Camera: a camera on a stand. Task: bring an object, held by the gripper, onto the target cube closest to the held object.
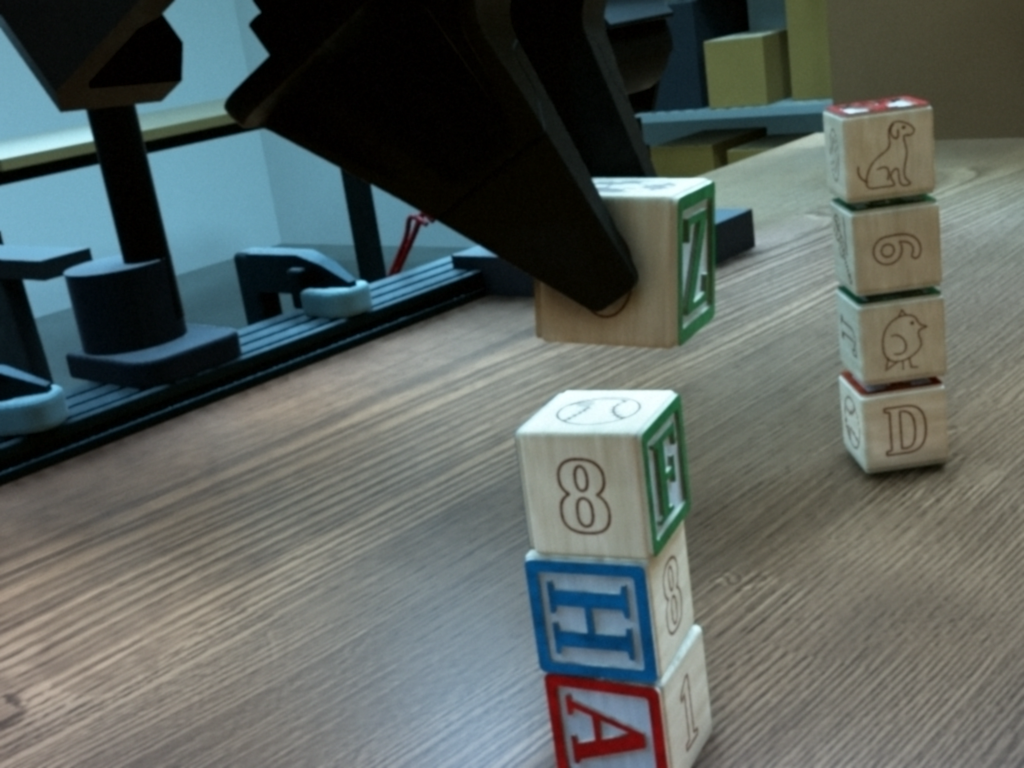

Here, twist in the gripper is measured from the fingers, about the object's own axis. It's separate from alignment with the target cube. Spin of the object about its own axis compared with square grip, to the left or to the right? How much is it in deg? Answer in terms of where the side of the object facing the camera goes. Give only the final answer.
left, 1 degree
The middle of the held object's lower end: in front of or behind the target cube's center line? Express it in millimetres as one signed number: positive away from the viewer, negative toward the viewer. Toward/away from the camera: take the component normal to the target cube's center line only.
-16.6
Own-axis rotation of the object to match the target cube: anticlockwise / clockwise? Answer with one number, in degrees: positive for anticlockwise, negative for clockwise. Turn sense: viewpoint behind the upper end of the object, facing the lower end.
-1
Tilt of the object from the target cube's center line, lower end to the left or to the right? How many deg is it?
left, 6 degrees
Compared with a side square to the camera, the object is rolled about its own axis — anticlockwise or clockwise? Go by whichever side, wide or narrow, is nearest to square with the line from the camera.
clockwise
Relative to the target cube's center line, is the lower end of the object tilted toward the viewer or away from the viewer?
toward
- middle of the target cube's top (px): (598,409)
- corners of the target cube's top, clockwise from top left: (511,432), (561,388), (681,387), (641,433)
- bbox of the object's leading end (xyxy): [535, 312, 715, 350]
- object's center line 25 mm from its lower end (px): (626,209)
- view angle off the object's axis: 77 degrees
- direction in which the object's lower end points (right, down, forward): [0.04, 0.96, 0.26]
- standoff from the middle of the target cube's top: 22.0 mm
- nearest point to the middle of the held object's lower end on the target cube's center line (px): (586,315)
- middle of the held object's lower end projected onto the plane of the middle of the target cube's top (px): (639,429)
